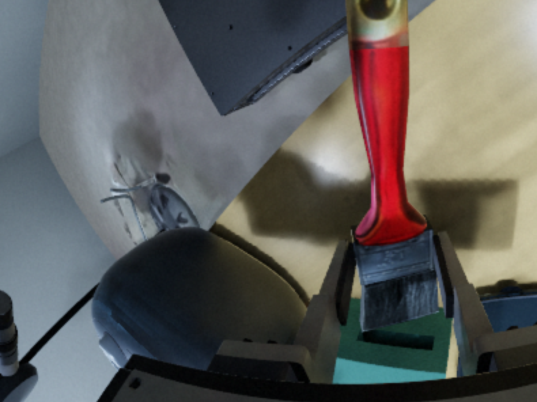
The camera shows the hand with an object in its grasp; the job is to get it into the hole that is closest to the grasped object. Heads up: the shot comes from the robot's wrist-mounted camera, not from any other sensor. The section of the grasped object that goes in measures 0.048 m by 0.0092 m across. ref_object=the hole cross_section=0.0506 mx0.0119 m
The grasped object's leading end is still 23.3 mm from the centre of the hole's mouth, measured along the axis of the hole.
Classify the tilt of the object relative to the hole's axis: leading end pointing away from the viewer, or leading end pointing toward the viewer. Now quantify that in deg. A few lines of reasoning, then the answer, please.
If it were straight, the object would be seen about 40° from end-on
It's seen about 34° from end-on
Its tail end leans 40 - 34 = 6° toward the viewer, so its leading end points away from the viewer
=> 6 deg away
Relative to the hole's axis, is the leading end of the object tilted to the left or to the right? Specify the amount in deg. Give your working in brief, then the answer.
Leading end at (399, 317)
50 mm back along its center line: (394, 261)
If it were straight, that would be at (394, 254)
The difference has a component of 0.9 px to the left
At about 1.98 px/mm, that's 0.9 / 1.98 = 0.5 mm
Its tail end leans asin(0.5 / 50) = 1° that way, so its leading end points to the right
=> 1 deg right
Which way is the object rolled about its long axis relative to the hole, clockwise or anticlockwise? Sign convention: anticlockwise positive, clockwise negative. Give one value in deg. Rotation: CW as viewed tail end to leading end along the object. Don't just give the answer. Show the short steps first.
Across its leading end, its midline runs from (360, 326) to (436, 306)
Matched to the hole, that would run from (361, 311) to (438, 321)
So it's rolled about 27° anticlockwise
=> +27
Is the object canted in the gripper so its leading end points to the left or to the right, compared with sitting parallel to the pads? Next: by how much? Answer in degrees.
1 deg left
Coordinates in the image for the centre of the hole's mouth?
(395, 339)
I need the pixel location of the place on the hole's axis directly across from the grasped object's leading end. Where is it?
(393, 317)
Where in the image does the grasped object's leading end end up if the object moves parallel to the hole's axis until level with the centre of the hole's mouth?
(400, 338)
